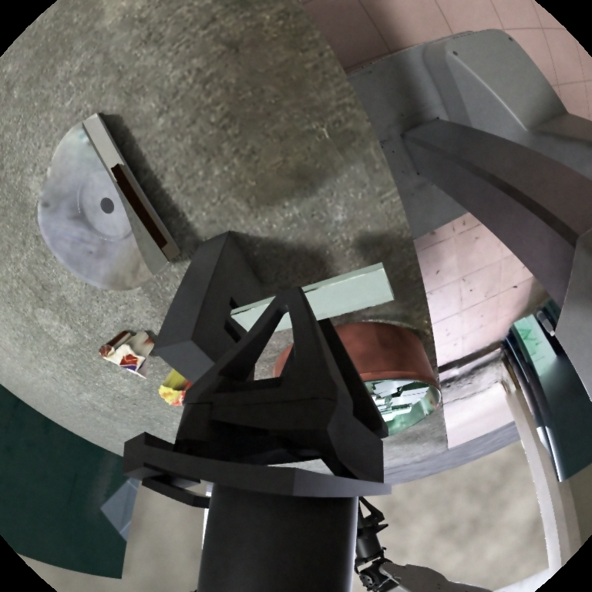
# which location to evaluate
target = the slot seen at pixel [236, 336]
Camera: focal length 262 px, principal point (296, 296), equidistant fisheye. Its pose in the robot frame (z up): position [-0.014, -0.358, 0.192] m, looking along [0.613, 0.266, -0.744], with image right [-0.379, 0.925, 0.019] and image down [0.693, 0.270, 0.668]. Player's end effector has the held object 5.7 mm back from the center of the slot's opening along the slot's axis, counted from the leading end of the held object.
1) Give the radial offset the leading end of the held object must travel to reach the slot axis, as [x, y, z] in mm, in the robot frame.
[2.5, 2.2, 6.9]
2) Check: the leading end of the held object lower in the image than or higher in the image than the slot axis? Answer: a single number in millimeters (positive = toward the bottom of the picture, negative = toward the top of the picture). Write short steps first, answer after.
Leading end at (242, 324), slot at (236, 336)
Gap along the axis ≈ 5.7 mm
Pushed straight in, it lands at (235, 326)
Its miss has a component of 10.9 px toward the top of the picture
Scale that way ≈ 1.51 px/mm
Offset = 10.9 / 1.51 = 7.2 mm
Final answer: -7.2
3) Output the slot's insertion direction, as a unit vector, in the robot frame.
[0.68, -0.74, 0.00]
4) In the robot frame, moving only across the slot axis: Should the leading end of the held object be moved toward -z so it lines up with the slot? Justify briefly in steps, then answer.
Move toward the bottom of the picture ≈ 7.2 mm, along [0.53, 0.48, 0.70]
Move away from the viewer ≈ -2.6 mm, along [0.52, 0.47, -0.71]
z: 7.2 × 0.7 + -2.6 × -0.71 = 6.9 mm
Final answer: no
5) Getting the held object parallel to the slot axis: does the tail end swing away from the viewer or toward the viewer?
away
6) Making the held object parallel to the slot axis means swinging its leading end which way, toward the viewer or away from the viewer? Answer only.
toward
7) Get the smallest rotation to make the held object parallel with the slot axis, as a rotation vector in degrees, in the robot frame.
[-6, -6, -8]
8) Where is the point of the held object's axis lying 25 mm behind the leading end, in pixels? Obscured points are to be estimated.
(273, 315)
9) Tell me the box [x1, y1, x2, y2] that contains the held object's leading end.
[229, 310, 254, 337]
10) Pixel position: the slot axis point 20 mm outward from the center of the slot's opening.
(263, 330)
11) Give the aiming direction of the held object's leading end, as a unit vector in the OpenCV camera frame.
[-0.87, 0.27, 0.41]
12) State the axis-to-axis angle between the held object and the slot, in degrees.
12
